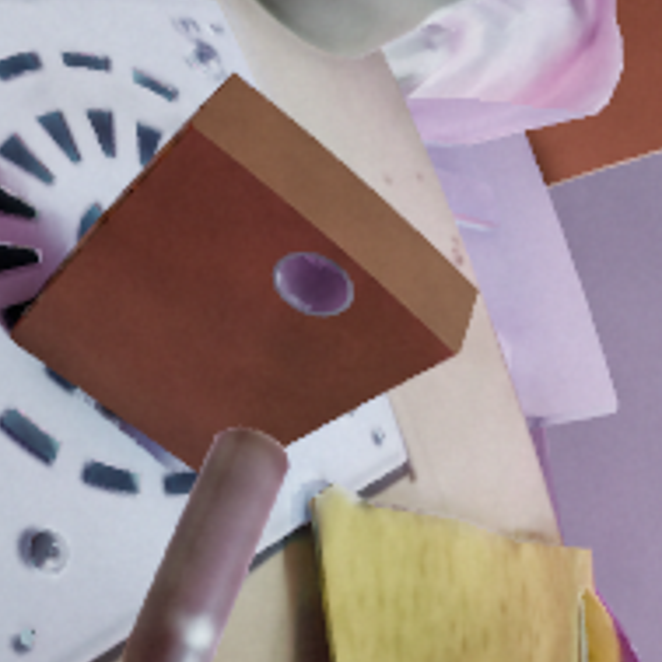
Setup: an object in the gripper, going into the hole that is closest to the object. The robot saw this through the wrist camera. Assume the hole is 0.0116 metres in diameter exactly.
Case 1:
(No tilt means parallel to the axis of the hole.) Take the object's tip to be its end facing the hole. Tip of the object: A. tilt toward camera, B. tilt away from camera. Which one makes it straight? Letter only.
B

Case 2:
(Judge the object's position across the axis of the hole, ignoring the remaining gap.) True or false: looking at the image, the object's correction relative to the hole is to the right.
False

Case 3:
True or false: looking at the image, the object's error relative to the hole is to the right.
True

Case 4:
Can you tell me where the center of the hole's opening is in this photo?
[312, 285]

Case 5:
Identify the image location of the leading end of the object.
[254, 447]

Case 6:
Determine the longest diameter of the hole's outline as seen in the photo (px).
74

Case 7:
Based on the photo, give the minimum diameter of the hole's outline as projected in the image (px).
52

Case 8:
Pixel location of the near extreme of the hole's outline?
[324, 260]

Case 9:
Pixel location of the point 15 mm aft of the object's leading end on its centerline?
[215, 539]

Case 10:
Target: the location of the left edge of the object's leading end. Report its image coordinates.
[216, 431]

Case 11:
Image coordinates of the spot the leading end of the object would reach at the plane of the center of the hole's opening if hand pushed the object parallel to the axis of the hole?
[325, 292]

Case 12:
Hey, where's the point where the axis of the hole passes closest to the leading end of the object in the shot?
[239, 438]
